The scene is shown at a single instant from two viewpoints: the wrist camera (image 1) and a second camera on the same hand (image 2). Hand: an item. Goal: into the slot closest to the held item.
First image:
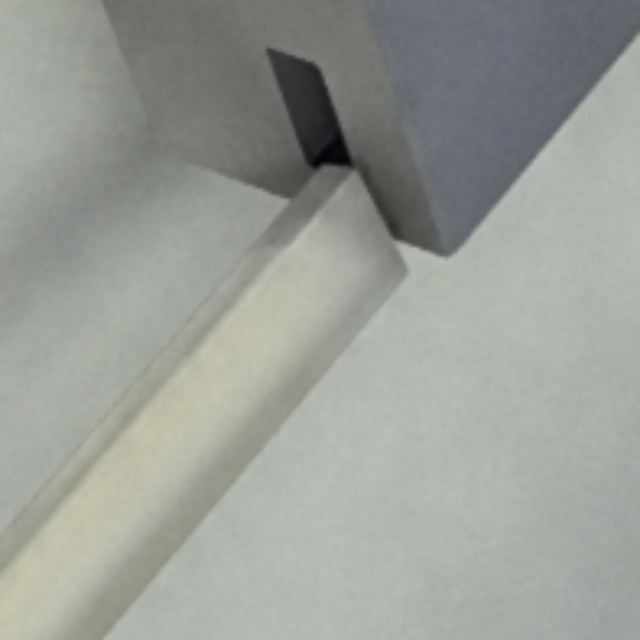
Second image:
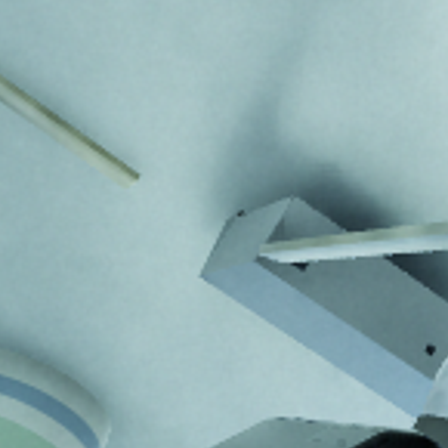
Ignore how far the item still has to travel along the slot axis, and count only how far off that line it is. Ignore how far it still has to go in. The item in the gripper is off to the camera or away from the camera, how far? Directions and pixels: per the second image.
To the camera, 5 mm.

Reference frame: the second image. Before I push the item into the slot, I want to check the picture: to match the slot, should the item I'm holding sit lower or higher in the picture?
lower

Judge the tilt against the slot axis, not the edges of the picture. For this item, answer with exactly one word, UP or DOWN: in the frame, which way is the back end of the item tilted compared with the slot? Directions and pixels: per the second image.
DOWN

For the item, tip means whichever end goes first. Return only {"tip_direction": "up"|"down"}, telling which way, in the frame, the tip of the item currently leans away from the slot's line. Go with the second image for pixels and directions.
{"tip_direction": "up"}

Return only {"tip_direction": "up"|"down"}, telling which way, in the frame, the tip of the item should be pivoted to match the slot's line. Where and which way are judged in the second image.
{"tip_direction": "down"}

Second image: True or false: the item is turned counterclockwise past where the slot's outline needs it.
True
